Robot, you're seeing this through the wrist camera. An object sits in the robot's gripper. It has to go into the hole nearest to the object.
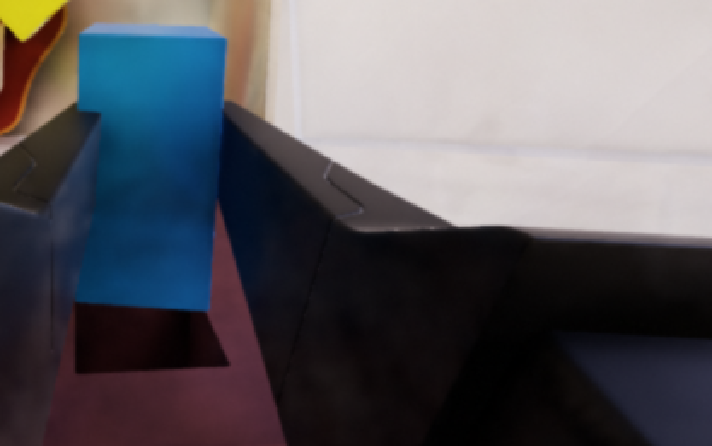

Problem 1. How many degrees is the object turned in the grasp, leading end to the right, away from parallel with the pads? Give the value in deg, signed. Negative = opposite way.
1
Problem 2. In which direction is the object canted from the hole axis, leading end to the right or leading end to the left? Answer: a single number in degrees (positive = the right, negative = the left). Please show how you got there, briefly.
Leading end at [141, 267]
50 mm back along its center line: [149, 67]
If it were straight, that would be at [146, 65]
The difference has a component of 3.2 px to the right
At about 4.31 px/mm, that's 3.2 / 4.31 = 0.7 mm
Its tail end leans asin(0.7 / 50) = 1° that way, so its leading end points to the left
=> -1
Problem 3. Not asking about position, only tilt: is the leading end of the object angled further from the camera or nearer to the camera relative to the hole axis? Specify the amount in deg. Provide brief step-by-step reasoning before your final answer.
If it were straight, the object would be seen about 61° from end-on
It's seen about 57° from end-on
Its tail end leans 61 - 57 = 4° nearer to the camera, so its leading end points further from the camera
=> Further, 4°
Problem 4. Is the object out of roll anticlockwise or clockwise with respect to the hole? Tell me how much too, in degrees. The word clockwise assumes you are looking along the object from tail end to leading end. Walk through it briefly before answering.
Across its leading end, its midline runs from [83, 264] to [201, 271]
Matched to the hole, that would run from [82, 269] to [199, 266]
So it's rolled about 9° clockwise
=> Clockwise, 9°
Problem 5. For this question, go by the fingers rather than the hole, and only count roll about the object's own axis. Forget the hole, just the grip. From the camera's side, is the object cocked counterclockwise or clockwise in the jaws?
clockwise
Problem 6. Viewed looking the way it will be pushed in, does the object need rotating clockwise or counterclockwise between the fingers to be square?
counterclockwise
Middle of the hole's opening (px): [142, 319]
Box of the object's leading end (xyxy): [74, 233, 209, 312]
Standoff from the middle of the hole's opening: 14.5 mm
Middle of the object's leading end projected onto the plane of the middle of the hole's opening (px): [140, 323]
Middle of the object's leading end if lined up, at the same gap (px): [143, 264]
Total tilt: 4°
